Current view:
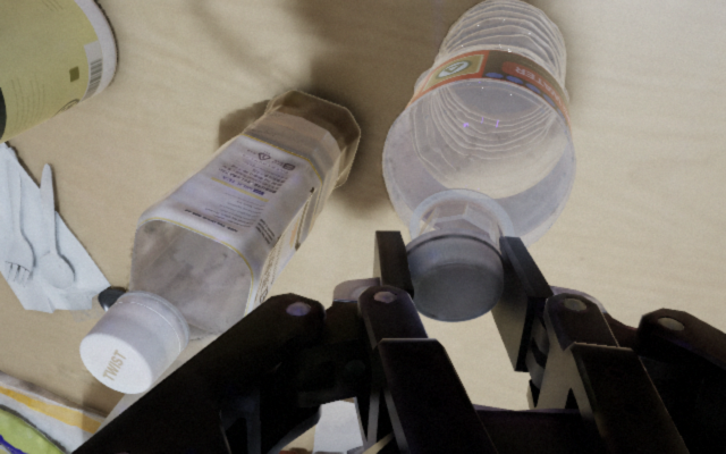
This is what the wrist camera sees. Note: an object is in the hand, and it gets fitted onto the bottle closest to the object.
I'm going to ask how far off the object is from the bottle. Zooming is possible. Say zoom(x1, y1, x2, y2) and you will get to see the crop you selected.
zoom(390, 170, 560, 340)
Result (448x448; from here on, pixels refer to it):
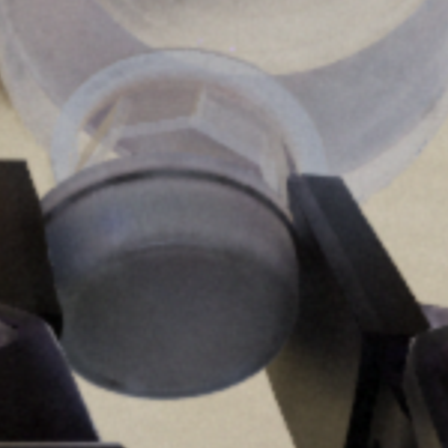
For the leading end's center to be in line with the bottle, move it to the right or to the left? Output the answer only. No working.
right
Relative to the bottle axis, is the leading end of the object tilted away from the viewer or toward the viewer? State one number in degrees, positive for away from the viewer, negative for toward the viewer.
-5
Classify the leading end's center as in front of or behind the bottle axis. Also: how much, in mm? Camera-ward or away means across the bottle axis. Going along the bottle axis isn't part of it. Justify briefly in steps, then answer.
Leading end at (154, 248), bottle at (178, 211)
Gap along the axis ≈ 3.8 mm
Pushed straight on, it lands at (159, 228)
Its miss has a component of 20.9 px away from the viewer
Scale that way ≈ 7.57 px/mm
Offset = 20.9 / 7.57 = 2.8 mm
Answer: behind, 2.8 mm
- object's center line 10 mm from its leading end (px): (165, 314)
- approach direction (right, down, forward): [0.27, -0.52, 0.81]
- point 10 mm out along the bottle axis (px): (165, 264)
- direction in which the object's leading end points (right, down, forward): [0.01, -0.63, 0.78]
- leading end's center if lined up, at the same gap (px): (173, 230)
